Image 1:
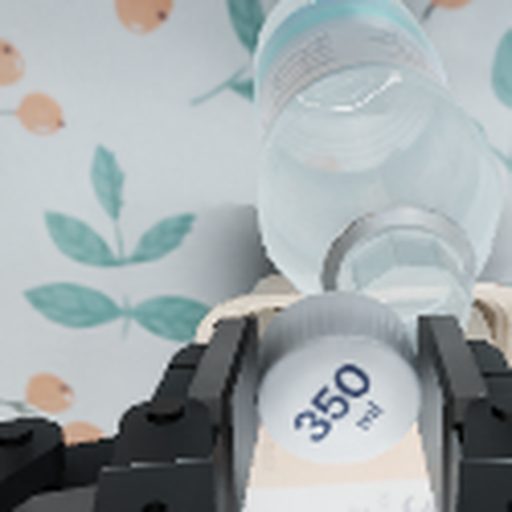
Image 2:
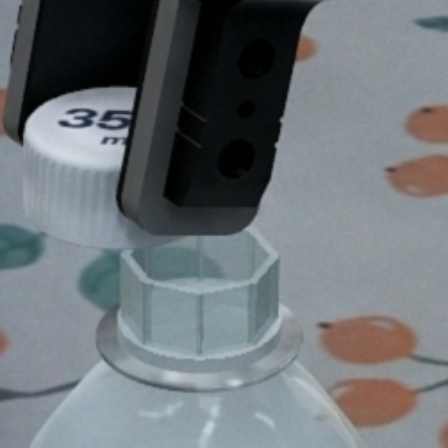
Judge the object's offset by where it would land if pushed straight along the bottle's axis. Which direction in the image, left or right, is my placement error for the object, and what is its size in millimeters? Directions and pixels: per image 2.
Left, 12.5 mm
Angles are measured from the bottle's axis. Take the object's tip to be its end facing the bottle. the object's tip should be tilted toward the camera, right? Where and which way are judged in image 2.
no
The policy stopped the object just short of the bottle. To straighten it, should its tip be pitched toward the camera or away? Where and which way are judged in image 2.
Its tip should be pitched away from the camera.
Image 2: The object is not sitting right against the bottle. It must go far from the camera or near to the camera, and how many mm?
Near to the camera, by 9.7 mm.
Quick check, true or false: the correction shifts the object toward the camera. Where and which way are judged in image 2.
True
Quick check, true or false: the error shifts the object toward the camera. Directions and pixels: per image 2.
False
